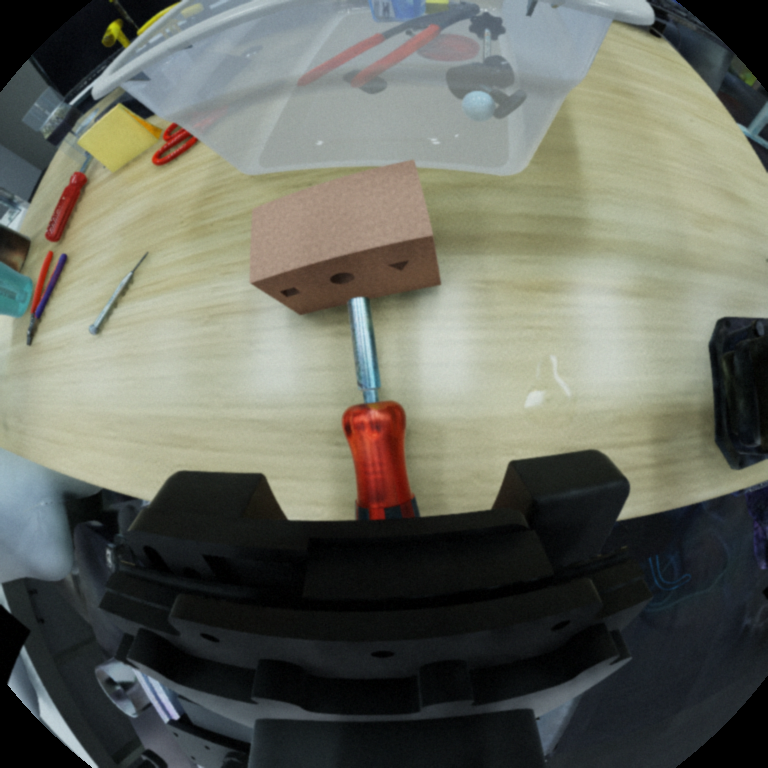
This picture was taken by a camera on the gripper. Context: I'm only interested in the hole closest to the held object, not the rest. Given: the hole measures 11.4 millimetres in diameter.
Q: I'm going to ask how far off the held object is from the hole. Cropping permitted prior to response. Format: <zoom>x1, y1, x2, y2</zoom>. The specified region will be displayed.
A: <zoom>280, 220, 430, 370</zoom>
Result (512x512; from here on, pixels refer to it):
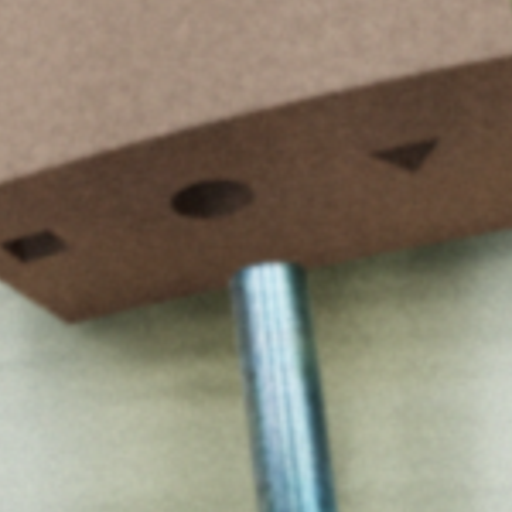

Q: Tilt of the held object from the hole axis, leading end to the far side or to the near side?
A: near side

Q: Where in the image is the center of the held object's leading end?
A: (268, 272)

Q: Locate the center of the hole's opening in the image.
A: (212, 199)

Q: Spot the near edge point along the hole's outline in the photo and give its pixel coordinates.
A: (209, 180)

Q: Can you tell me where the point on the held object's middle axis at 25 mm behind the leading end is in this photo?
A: (291, 458)

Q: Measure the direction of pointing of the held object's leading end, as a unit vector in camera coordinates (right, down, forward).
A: [-0.13, -0.99, 0.03]

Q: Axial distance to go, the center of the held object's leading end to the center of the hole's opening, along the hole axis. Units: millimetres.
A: 12 mm

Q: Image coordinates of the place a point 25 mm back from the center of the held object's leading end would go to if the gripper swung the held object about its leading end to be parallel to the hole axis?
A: (290, 454)
